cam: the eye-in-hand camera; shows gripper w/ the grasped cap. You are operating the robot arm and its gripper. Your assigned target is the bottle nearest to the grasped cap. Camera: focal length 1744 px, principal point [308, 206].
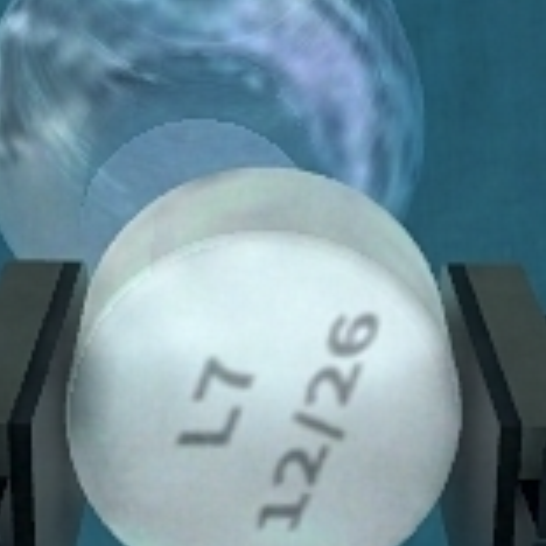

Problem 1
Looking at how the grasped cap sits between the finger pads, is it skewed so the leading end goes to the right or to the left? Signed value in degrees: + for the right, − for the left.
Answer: -0.5

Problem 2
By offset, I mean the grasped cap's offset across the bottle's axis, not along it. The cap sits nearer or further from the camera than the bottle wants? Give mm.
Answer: Nearer, 3 mm.

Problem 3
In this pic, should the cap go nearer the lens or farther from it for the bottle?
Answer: Farther

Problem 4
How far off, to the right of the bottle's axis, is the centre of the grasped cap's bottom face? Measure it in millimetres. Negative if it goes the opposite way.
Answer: 6

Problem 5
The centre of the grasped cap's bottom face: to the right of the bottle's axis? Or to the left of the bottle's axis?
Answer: Right

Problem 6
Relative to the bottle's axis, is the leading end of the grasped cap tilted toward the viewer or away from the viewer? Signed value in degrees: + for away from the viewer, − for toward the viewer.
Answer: 1.4
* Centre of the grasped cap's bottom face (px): [263, 340]
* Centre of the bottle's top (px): [200, 236]
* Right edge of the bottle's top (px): [321, 229]
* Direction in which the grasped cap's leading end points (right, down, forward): [-0.04, -0.30, 0.95]
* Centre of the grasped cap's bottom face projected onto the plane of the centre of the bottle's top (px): [251, 211]
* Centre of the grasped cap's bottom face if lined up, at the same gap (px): [201, 369]
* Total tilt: 2.0 deg
